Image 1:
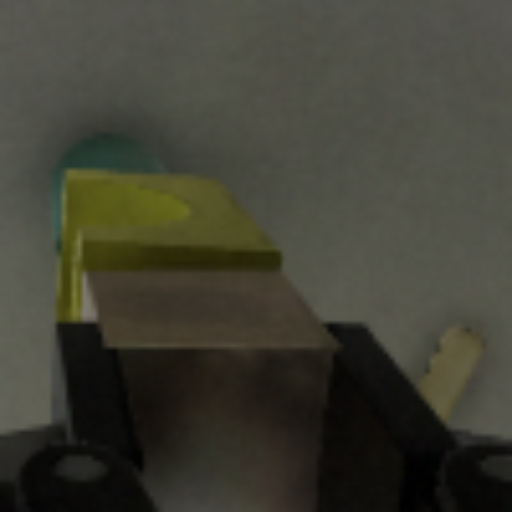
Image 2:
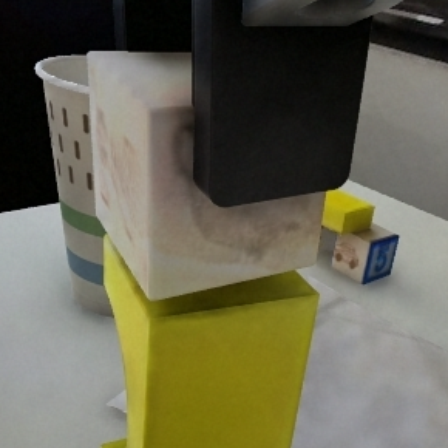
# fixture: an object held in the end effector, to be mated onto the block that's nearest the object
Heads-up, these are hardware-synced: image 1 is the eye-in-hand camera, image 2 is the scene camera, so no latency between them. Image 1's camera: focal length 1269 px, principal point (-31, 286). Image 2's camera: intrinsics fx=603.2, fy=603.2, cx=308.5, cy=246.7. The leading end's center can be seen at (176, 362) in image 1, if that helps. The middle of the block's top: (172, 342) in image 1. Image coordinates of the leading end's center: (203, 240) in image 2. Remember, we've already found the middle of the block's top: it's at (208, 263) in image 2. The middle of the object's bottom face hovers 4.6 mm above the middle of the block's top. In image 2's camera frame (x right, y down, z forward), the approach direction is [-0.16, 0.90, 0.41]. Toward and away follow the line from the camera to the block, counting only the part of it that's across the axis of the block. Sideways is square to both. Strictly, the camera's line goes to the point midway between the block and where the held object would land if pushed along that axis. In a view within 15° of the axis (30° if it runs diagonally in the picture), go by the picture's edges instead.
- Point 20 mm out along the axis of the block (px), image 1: (189, 387)
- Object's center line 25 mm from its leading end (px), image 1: (211, 439)
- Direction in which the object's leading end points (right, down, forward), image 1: [-0.02, -0.33, 0.94]
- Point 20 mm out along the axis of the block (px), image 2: (219, 153)
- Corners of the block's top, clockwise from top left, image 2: (102, 234), (250, 223), (322, 294), (149, 319)
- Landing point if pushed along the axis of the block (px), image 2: (200, 264)
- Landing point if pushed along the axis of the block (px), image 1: (173, 352)
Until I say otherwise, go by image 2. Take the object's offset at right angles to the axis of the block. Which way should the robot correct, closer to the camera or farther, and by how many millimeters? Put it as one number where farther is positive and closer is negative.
+1 mm
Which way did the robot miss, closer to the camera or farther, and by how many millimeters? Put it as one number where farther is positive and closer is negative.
-1 mm
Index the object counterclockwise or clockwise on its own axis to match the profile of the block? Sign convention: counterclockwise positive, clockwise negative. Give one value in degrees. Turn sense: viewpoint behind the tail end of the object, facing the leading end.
-3
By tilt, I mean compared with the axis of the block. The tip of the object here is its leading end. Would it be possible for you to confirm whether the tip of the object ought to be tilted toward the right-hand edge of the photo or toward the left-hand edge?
It ought to be tilted toward the left-hand edge.
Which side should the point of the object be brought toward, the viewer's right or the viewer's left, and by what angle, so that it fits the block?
The viewer's left, 2°
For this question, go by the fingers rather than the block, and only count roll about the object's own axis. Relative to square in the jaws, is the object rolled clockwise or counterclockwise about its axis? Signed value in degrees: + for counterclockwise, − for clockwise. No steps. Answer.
0
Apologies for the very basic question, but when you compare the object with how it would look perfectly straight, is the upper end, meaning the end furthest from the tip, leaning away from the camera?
No
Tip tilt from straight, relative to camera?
5° away from the camera.
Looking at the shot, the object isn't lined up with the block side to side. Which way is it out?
Left
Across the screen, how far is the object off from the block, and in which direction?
1 mm to the left
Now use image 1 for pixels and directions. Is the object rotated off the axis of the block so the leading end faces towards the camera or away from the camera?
Towards
